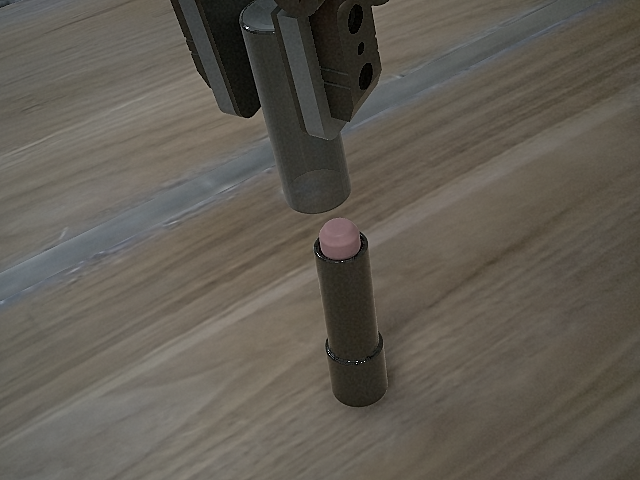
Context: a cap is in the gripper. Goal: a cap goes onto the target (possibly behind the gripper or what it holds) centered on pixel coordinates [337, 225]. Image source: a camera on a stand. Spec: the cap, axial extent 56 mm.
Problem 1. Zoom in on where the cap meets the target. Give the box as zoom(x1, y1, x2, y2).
zoom(250, 110, 410, 270)
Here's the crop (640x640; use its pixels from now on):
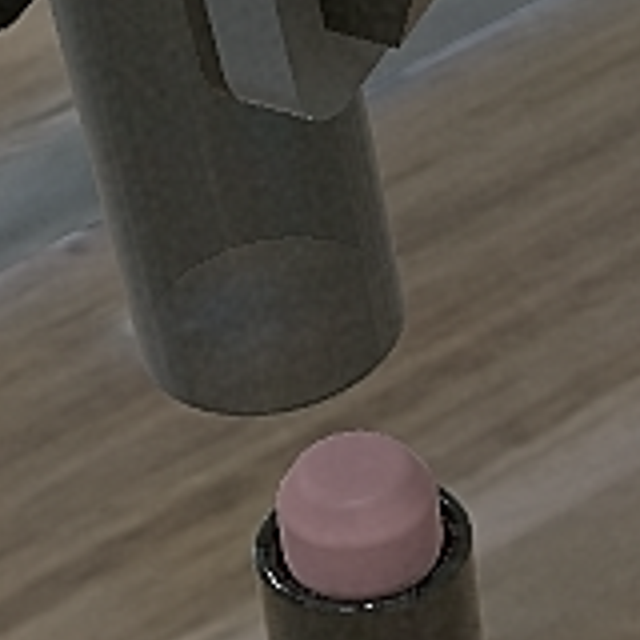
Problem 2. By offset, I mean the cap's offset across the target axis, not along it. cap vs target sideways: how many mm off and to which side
4.1 mm, left
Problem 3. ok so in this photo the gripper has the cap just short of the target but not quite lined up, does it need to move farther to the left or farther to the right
farther to the right
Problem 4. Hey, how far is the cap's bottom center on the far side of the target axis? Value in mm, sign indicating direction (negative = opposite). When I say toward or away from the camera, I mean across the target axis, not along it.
-0.9
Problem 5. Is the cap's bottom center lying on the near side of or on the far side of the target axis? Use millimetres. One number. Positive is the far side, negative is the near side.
-0.9
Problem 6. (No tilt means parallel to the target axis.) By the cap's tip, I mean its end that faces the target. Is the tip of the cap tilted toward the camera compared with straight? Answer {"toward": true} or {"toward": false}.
{"toward": false}
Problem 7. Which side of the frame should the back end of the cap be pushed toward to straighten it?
Right
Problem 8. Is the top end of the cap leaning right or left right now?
Left
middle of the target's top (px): (351, 463)
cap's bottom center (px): (272, 324)
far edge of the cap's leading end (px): (260, 238)
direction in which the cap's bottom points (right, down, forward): [0.17, 0.70, 0.69]
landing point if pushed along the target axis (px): (295, 479)
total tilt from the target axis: 6 degrees
